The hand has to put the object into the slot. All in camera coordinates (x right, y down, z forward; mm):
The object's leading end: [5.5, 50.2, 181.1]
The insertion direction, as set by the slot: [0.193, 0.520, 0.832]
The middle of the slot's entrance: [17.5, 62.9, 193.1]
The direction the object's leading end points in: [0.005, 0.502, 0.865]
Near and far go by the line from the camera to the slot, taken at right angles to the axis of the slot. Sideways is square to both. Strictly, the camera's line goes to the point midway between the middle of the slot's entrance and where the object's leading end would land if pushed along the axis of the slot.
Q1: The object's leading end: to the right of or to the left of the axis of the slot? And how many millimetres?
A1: 6 mm left
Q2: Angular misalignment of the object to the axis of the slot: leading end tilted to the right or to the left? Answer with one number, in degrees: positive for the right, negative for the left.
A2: -9
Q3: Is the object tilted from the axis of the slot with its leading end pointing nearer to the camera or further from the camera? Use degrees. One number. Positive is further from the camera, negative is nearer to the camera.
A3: +6
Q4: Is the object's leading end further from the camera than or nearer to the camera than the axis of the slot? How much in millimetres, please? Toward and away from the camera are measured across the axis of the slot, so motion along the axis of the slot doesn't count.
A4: 8 mm further
